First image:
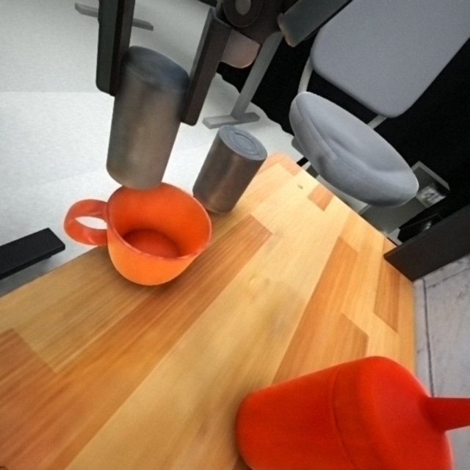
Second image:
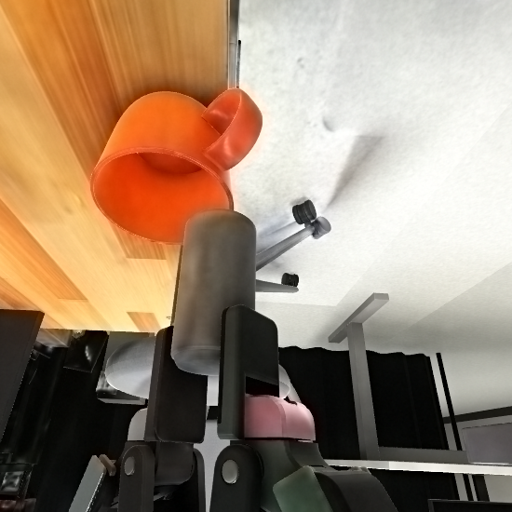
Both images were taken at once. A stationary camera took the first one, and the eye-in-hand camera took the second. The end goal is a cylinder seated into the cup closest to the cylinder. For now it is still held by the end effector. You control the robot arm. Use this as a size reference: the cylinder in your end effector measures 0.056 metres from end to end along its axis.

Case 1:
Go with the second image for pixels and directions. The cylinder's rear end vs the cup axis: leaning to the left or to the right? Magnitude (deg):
0°

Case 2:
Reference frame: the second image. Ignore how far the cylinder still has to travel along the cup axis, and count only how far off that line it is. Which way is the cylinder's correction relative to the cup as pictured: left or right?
Left

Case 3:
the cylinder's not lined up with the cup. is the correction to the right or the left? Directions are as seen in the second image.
to the left

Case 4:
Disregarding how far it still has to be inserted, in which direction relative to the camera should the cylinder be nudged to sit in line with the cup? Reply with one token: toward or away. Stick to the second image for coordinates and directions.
away

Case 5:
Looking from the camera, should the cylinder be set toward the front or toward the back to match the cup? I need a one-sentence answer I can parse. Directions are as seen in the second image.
It should be set toward the back.

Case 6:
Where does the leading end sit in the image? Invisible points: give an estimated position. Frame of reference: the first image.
[135, 172]

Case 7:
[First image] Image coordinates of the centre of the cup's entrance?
[163, 216]

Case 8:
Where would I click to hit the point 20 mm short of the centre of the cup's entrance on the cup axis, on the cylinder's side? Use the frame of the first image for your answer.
[173, 190]

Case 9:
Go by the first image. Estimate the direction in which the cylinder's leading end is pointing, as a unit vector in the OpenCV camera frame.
[-0.44, 0.60, 0.67]

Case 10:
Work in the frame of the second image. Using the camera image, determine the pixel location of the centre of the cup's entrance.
[163, 206]

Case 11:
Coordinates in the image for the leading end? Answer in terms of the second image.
[220, 230]

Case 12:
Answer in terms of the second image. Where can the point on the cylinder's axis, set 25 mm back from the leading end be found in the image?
[217, 287]

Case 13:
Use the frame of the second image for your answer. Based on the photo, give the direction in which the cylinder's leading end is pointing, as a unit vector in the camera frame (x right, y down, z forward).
[0.04, -0.91, 0.42]

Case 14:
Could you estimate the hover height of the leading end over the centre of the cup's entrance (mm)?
12.3

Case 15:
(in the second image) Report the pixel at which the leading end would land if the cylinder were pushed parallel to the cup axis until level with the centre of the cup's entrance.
[222, 206]

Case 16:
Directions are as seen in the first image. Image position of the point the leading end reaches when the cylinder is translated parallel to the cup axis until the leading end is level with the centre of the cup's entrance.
[131, 188]
